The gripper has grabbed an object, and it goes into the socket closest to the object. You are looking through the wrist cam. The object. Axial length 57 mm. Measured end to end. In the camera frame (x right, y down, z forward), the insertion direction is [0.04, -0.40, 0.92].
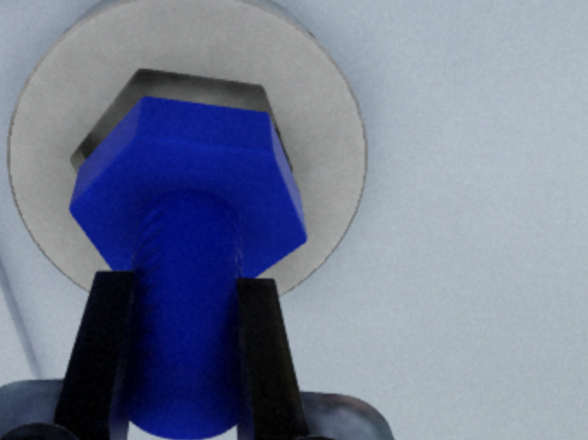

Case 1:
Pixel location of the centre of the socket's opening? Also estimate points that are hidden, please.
(184, 175)

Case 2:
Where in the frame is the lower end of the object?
(190, 182)

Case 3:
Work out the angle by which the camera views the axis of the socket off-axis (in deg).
25°

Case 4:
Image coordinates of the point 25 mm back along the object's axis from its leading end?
(186, 265)

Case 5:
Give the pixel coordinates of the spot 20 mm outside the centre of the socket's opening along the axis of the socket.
(184, 213)

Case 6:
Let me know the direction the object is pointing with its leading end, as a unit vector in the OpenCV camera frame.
[0.07, -0.65, 0.76]

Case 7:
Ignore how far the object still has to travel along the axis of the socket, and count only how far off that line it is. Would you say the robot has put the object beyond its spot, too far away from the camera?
No

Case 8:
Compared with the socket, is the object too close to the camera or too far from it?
Too close

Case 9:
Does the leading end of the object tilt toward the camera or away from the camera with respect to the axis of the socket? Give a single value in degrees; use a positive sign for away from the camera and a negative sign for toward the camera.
-17

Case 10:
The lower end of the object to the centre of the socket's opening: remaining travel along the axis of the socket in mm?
9.5 mm

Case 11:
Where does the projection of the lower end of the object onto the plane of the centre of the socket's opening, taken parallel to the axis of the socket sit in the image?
(190, 165)
